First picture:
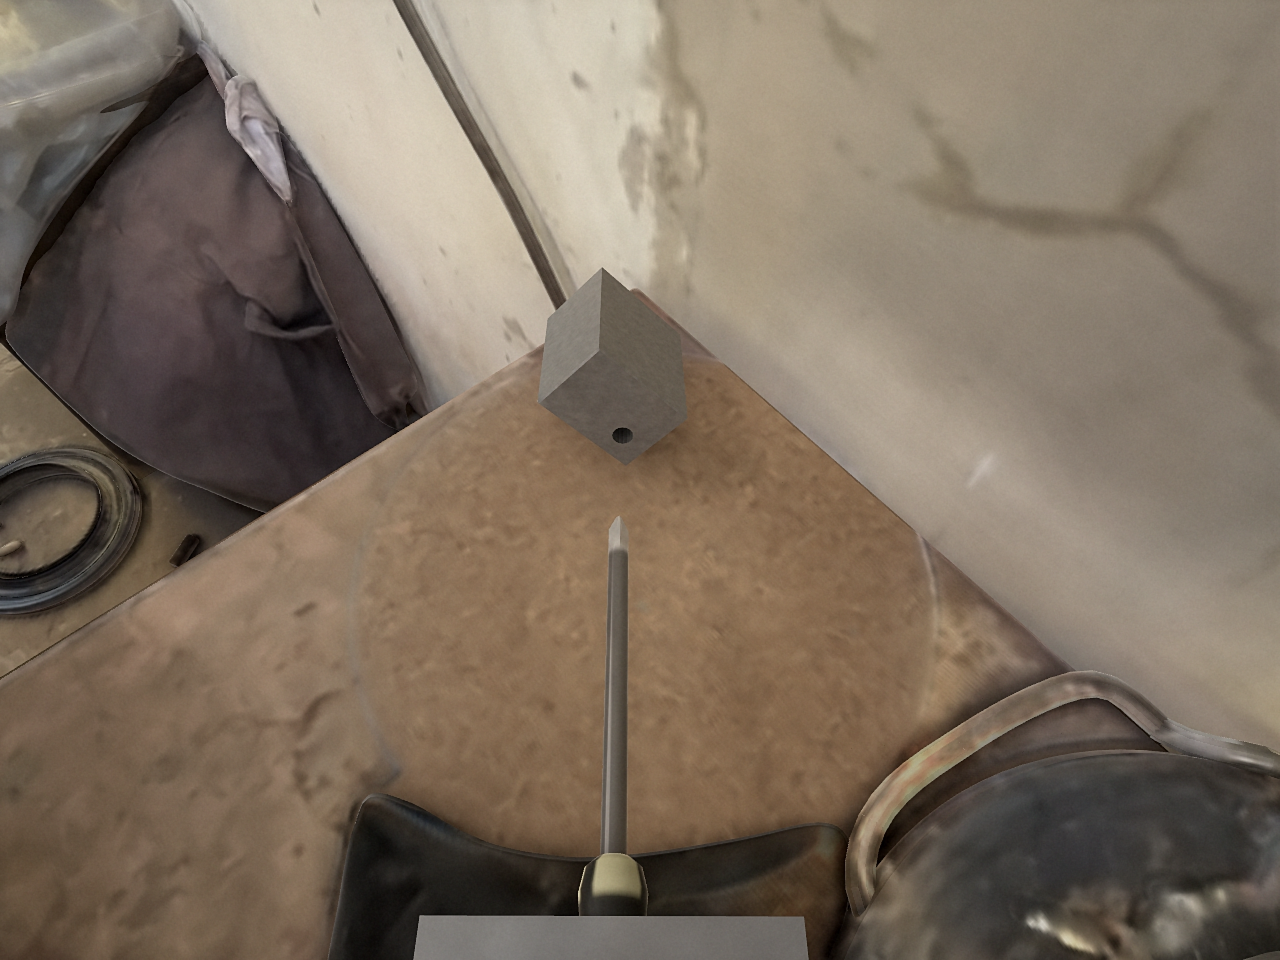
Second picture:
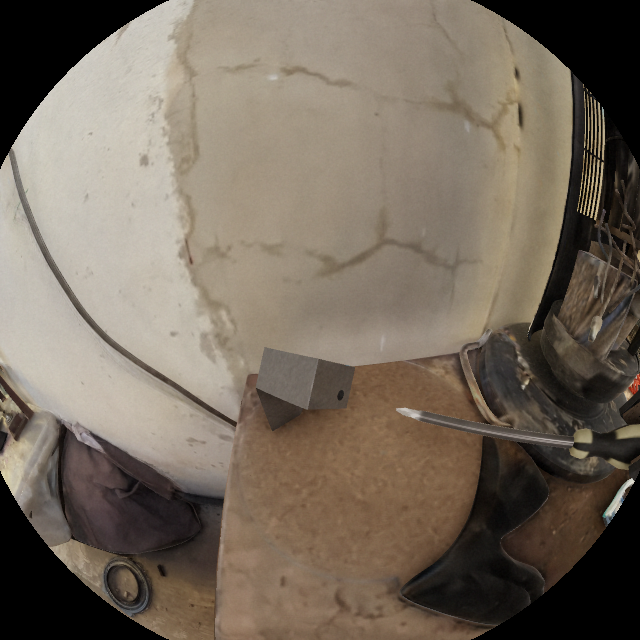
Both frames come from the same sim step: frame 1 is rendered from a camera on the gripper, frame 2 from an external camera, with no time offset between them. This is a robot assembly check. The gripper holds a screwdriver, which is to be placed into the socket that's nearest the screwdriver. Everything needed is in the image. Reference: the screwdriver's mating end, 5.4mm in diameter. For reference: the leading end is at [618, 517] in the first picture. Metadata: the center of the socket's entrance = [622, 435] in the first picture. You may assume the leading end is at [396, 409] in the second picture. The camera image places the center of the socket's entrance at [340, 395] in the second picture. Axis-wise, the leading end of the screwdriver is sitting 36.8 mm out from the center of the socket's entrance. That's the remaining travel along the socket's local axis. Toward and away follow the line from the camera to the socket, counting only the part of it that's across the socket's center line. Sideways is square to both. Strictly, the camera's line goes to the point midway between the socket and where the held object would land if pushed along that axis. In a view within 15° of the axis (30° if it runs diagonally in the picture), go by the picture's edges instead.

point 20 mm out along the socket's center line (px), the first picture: [622, 479]
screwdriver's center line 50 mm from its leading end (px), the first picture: [616, 675]
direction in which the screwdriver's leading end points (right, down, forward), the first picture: [-0.01, -0.71, 0.71]
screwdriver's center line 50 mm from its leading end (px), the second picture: [492, 431]
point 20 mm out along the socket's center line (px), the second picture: [369, 403]
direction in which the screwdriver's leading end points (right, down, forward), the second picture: [-0.75, -0.08, 0.66]
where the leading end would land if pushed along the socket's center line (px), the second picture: [339, 394]
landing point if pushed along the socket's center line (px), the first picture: [619, 431]
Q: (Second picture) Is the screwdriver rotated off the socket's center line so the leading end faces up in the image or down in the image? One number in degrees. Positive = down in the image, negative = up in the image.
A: -1
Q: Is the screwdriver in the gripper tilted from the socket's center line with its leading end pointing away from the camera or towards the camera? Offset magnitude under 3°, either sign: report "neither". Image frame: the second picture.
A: neither
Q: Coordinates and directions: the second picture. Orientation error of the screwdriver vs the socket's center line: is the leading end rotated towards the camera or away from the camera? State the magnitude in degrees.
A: towards, 1°
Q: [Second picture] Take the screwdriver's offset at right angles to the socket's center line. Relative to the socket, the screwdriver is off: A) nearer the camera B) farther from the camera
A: A
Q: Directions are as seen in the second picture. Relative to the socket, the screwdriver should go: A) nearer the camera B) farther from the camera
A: B
